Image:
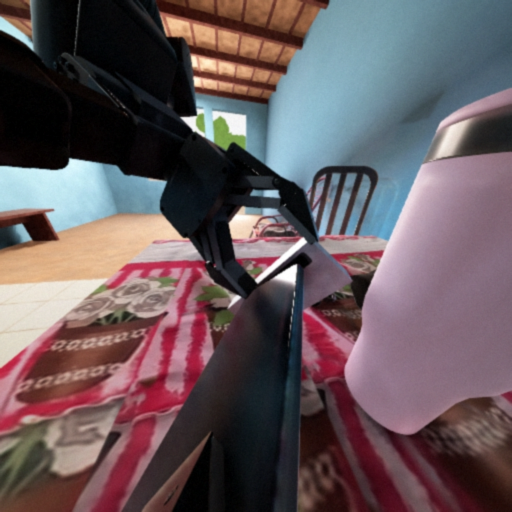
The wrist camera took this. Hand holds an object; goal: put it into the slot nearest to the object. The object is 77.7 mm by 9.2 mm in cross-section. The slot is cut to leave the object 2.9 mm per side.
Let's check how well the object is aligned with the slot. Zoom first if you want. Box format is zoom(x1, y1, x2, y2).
zoom(120, 222, 410, 512)
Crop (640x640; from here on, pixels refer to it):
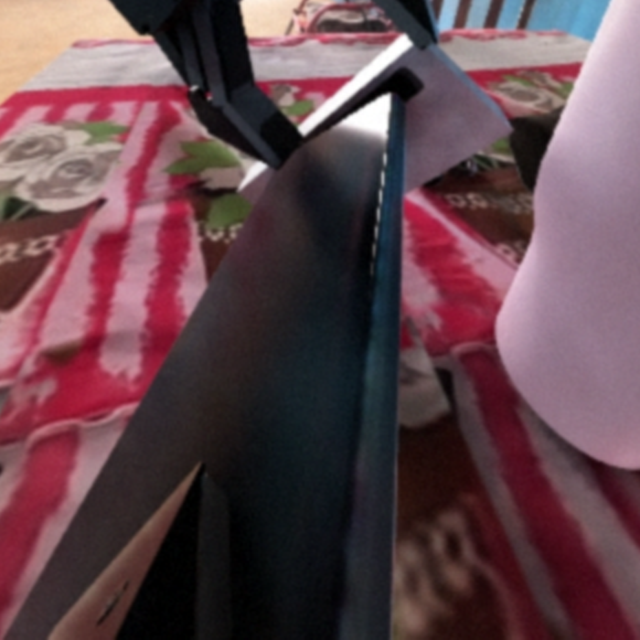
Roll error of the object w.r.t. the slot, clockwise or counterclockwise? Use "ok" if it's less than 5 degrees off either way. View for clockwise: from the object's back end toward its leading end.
clockwise
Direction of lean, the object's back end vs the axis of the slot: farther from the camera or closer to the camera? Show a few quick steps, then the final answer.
If it were straight, the object would be seen about 35° from end-on
It's seen about 33° from end-on
Its back end leans 35 - 33 = 2° closer to the camera, so its leading end points farther from the camera
Final answer: closer
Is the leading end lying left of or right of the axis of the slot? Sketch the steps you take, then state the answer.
Leading end at x=337, y=131, slot at x=347, y=129
Gap along the axis ≈ 5.2 mm
Pushed straight in, it lands at x=339, y=126
Its miss has a component of 9.0 px left
Scale that way ≈ 1.94 px/mm
Offset = 9.0 / 1.94 = 4.6 mm
Final answer: left
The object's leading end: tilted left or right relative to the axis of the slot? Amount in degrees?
3 degrees right
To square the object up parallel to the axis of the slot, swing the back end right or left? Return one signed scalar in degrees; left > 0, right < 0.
-3
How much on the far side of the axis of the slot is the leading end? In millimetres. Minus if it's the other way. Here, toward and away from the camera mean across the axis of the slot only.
-0.8
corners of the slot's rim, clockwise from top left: x=287, y=160, x=399, y=69, x=421, y=91, x=306, y=177
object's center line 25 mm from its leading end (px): x=326, y=160
